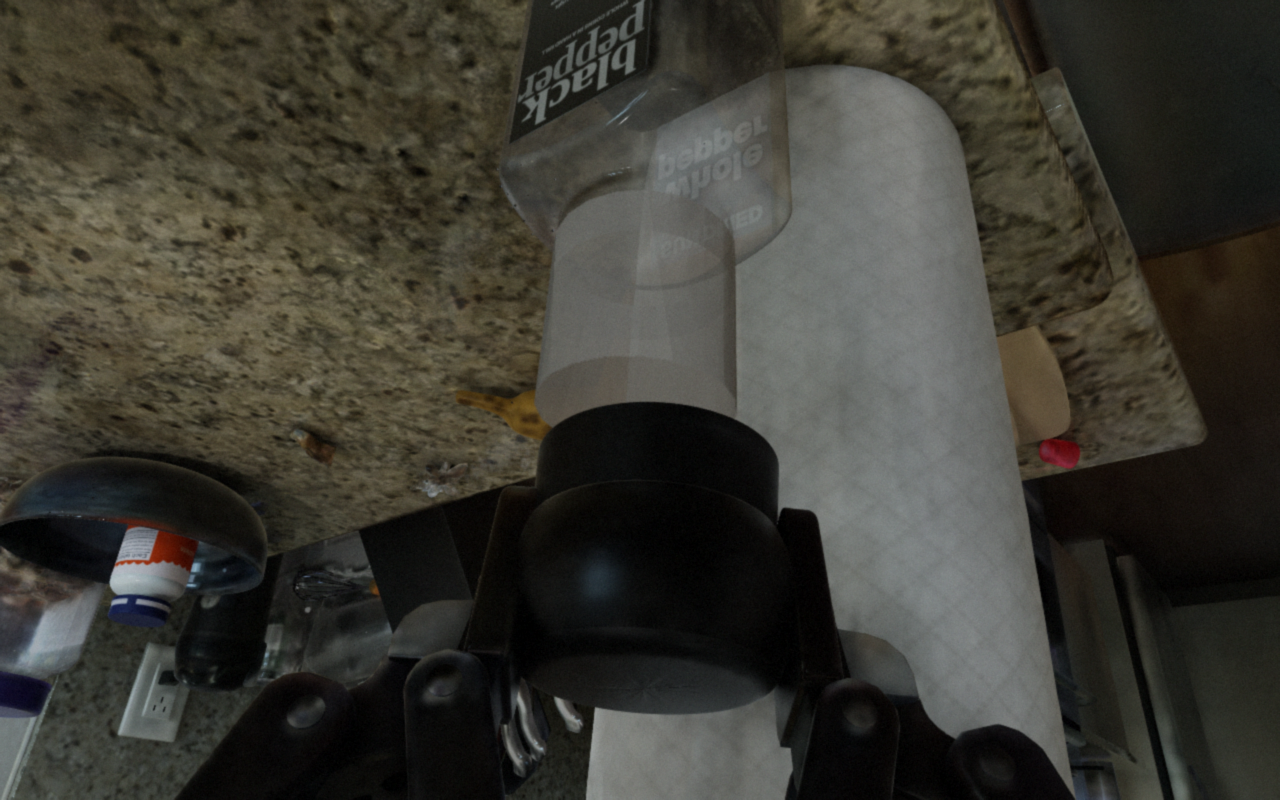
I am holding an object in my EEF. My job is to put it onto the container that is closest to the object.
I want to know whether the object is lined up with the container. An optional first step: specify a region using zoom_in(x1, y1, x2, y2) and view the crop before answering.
zoom_in(420, 210, 1010, 800)
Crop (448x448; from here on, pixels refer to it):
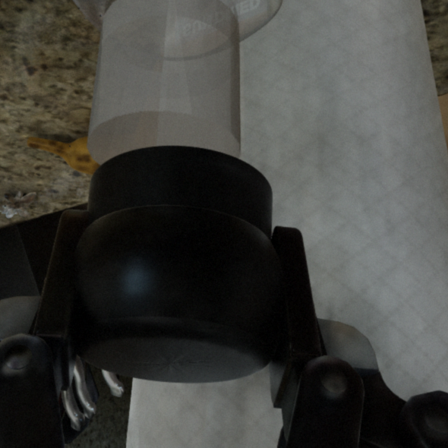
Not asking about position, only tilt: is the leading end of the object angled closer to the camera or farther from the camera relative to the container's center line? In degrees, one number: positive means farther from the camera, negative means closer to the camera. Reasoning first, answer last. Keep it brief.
If it were straight, the object would be seen about 66° from end-on
It's seen about 61° from end-on
Its tail end leans 66 - 61 = 5° closer to the camera, so its leading end points farther from the camera
=> +5
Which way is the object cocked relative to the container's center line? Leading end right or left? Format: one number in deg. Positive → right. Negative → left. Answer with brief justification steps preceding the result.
Leading end at [180, 194]
30 mm back along its center line: [173, 305]
If it were straight, that would be at [175, 308]
The difference has a component of 2.8 px left
At about 4.2 px/mm, that's 2.8 / 4.2 = 0.7 mm
Its tail end leans asin(0.7 / 30) = 1° that way, so its leading end points right
=> +1
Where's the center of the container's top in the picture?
[163, 151]
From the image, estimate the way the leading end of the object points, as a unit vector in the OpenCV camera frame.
[0.07, -0.84, 0.55]
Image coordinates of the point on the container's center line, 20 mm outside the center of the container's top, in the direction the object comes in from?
[159, 220]
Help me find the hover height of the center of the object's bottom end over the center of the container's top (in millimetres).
12.5 mm
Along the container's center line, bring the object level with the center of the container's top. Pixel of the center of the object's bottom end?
[182, 152]
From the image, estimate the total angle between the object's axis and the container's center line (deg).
4°
